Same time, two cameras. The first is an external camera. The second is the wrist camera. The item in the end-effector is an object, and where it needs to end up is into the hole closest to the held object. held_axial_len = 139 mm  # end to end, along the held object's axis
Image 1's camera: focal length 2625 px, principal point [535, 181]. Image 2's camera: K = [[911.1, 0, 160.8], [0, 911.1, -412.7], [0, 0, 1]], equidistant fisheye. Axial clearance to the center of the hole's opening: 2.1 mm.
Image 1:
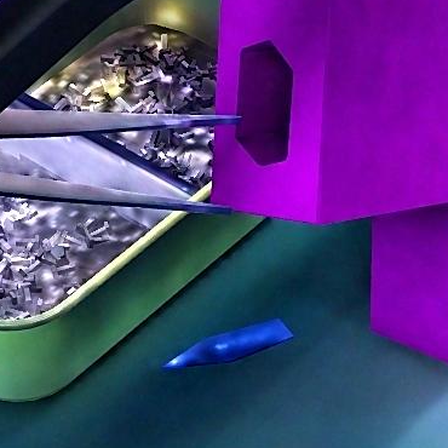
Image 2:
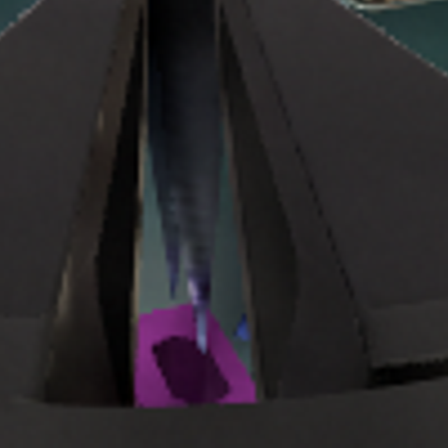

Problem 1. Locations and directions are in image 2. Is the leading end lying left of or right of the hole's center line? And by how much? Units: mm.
left, 0.3 mm
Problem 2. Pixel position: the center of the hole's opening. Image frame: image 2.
[189, 369]
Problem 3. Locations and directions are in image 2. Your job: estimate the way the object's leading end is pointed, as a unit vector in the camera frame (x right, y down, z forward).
[0.03, 0.99, 0.17]
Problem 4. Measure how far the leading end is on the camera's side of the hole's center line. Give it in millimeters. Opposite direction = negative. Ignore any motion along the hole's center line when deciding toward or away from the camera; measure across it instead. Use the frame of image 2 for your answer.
-9.9
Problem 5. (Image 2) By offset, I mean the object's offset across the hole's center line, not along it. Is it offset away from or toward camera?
Away
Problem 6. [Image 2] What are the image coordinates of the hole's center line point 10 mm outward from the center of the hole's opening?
[189, 335]
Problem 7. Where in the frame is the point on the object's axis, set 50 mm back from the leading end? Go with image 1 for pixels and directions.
[26, 153]
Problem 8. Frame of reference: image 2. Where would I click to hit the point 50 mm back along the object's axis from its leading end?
[183, 139]
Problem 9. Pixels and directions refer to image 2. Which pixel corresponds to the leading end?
[187, 323]
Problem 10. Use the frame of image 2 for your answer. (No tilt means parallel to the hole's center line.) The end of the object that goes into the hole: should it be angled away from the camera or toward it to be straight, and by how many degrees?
Toward the camera, 8°
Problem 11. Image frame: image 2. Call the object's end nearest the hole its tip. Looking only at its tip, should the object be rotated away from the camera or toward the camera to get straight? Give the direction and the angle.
Toward the camera, 8°
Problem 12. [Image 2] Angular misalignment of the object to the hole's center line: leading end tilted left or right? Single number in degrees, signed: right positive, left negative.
1
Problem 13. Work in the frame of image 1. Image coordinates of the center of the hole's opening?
[264, 103]
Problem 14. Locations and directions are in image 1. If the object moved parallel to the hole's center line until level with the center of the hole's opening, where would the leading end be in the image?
[243, 164]
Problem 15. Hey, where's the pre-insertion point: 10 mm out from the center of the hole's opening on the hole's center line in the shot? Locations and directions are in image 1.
[223, 107]
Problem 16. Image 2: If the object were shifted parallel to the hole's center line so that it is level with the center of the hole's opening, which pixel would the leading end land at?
[187, 330]
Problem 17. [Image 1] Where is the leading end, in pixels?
[235, 165]
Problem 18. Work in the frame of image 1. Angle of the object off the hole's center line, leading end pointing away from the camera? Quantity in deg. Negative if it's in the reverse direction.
5
